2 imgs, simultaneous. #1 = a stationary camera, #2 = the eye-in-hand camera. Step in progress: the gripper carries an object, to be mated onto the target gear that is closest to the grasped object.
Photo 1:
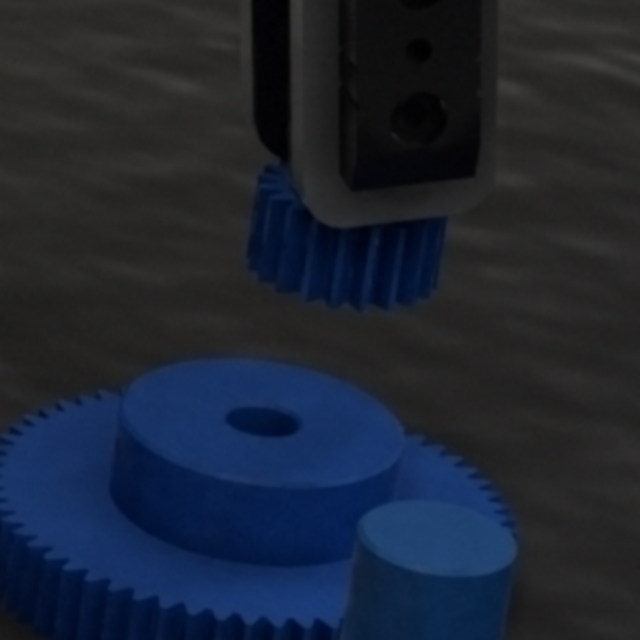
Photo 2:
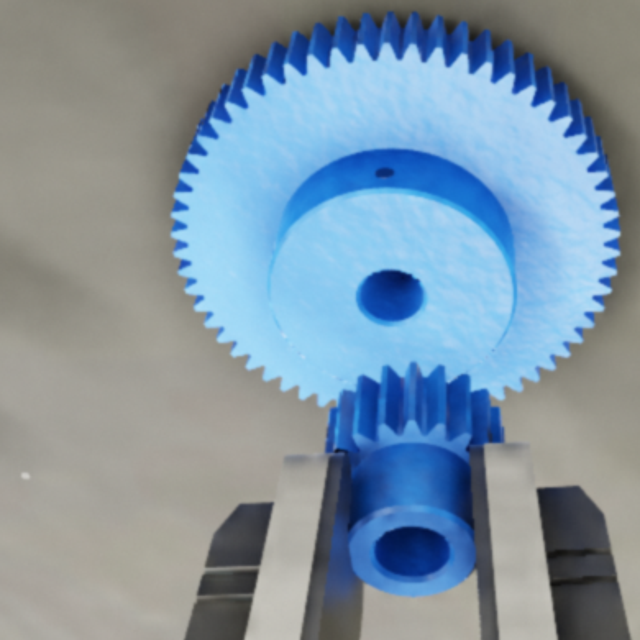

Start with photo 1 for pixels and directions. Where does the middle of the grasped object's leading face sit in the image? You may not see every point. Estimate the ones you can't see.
(341, 272)

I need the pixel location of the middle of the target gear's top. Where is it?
(262, 418)

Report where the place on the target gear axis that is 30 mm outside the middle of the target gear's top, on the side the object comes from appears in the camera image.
(297, 176)

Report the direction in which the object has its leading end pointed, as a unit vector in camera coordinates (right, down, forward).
[-0.12, 0.92, 0.38]

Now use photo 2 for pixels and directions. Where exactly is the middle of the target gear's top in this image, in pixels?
(391, 298)

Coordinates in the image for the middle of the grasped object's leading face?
(415, 429)

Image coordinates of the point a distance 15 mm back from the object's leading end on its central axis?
(413, 520)

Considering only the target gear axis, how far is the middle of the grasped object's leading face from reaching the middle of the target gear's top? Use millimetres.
17 mm

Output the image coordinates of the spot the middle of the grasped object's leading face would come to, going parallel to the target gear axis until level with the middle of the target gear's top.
(419, 344)

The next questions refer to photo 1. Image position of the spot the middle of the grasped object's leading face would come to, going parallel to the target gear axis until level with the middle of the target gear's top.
(321, 407)

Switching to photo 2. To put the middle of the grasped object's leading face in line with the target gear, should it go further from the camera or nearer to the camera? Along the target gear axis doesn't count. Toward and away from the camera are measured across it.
Nearer

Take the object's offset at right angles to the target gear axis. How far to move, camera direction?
7 mm toward the camera.

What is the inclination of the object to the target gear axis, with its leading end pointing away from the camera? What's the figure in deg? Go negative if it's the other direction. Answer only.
0

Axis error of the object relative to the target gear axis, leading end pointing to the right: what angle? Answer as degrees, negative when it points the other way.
-1
